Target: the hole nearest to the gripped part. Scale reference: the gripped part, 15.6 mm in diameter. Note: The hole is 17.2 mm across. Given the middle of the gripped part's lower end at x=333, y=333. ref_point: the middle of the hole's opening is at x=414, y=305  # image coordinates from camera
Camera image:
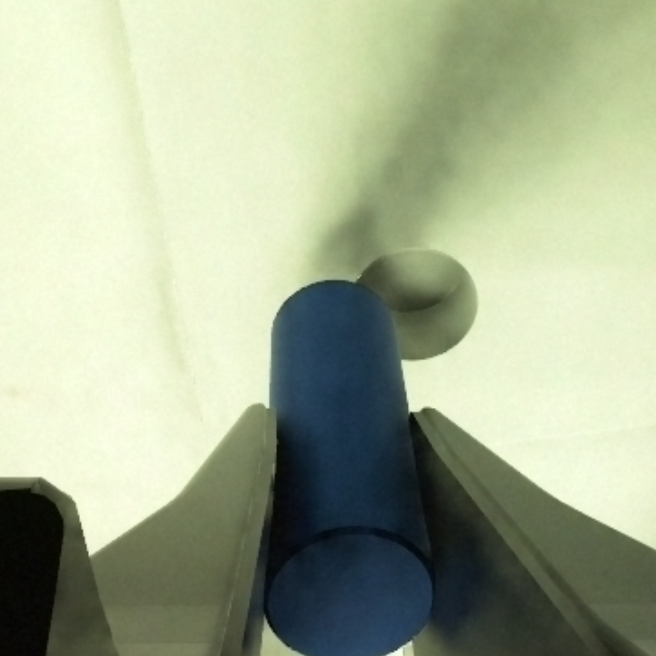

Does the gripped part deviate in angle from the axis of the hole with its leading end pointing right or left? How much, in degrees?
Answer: Left, 1 degree
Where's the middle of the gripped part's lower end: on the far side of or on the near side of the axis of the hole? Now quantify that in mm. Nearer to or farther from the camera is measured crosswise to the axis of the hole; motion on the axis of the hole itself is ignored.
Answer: Near side, 3 mm
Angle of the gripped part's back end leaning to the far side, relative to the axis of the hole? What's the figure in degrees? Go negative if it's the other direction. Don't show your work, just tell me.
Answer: -1
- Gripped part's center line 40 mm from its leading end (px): x=346, y=535
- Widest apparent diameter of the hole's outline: 127 px
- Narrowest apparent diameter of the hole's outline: 111 px
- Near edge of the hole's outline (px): x=410, y=248
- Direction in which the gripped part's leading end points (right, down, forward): [-0.13, -0.40, 0.91]
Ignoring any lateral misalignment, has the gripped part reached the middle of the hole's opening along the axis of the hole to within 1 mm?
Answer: No
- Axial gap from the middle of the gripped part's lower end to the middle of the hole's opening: 10 mm
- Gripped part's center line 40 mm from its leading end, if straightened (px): x=338, y=542
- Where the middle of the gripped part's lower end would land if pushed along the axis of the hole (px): x=332, y=295
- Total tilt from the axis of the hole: 2 degrees
